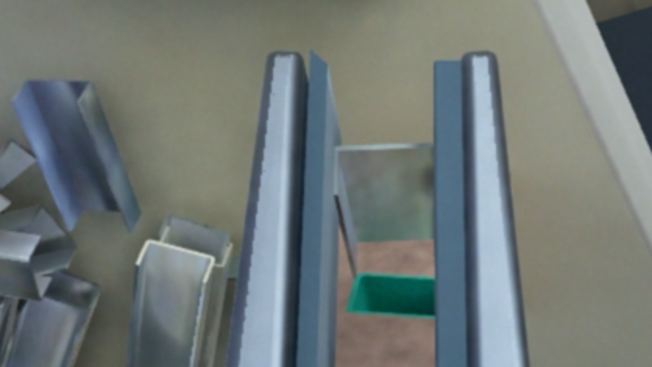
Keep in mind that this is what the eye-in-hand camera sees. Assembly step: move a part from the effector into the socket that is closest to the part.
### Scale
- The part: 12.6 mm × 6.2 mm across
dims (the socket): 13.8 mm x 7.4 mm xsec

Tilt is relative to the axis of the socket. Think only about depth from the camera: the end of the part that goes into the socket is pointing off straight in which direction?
Away from the camera

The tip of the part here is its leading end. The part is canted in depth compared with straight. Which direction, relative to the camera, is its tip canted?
Away from the camera

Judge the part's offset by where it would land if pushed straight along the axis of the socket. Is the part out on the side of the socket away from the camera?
No

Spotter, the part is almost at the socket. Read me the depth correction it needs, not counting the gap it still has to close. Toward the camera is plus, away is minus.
-2.9 mm

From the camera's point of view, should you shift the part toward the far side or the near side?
The far side

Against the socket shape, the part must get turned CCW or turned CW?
CW

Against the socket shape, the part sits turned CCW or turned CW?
CCW
